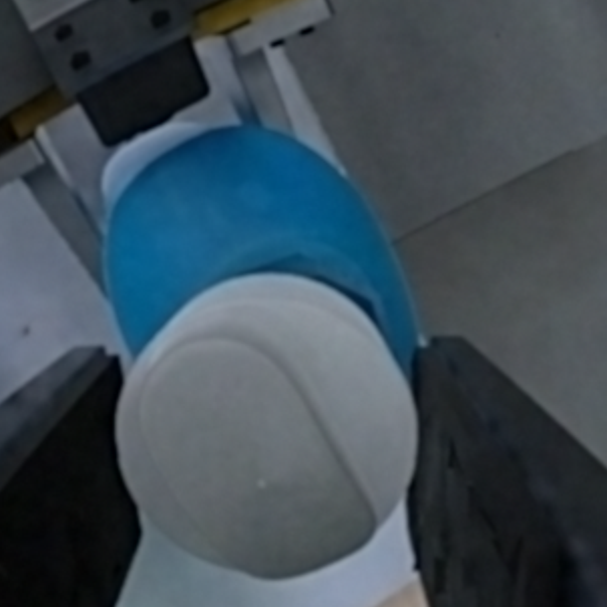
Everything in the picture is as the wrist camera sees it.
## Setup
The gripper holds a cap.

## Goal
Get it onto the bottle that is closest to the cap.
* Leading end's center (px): (271, 398)
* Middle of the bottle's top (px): (311, 355)
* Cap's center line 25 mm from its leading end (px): (260, 485)
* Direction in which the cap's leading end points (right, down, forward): [-0.02, -0.39, 0.92]
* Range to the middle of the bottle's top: 10.4 cm
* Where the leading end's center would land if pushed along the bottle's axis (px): (250, 367)

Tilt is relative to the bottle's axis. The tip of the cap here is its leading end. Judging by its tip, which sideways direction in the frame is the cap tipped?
Right

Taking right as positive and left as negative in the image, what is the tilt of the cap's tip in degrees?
15°

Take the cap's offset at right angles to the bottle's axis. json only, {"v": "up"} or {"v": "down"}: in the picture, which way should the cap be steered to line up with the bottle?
{"v": "up"}

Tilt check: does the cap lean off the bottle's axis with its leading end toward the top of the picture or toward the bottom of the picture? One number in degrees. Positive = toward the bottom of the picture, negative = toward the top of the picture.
1
